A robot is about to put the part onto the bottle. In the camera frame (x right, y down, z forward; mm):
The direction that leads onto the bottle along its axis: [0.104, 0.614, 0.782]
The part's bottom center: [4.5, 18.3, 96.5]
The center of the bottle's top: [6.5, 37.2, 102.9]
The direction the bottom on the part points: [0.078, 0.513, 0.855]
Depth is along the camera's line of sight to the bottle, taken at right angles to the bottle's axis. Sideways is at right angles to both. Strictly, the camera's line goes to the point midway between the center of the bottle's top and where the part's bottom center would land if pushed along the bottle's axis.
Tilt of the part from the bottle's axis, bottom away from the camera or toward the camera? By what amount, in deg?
Away, 7 deg
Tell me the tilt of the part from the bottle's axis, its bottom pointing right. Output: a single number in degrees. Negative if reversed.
-1
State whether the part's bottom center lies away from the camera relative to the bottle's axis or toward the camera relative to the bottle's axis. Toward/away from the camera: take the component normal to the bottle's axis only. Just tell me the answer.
Away
